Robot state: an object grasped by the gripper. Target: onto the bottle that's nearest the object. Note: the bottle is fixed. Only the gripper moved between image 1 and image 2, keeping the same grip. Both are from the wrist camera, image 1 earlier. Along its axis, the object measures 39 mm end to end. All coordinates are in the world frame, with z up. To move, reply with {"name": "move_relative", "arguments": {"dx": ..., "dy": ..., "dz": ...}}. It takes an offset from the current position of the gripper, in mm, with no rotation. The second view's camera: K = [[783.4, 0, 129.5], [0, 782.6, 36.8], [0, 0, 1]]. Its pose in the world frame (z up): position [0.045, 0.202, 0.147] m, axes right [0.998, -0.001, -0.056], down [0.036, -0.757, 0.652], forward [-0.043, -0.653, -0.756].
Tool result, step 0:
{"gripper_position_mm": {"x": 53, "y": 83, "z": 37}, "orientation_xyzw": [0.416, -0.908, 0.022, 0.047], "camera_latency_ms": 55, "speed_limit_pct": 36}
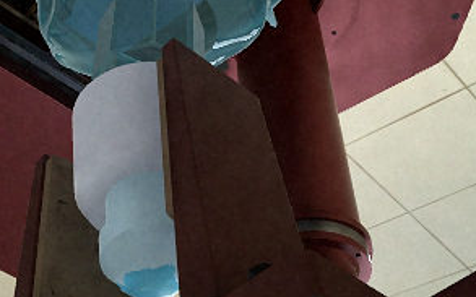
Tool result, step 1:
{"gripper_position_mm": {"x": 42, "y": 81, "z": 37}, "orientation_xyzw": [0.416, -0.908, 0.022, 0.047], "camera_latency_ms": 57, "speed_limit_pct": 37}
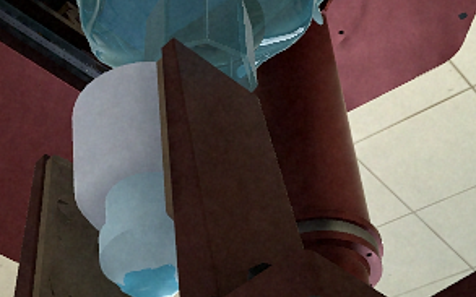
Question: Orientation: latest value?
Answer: [0.416, -0.908, 0.022, 0.047]
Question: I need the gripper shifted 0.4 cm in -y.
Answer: {"name": "move_relative", "arguments": {"dx": 0, "dy": -4, "dz": 0}}
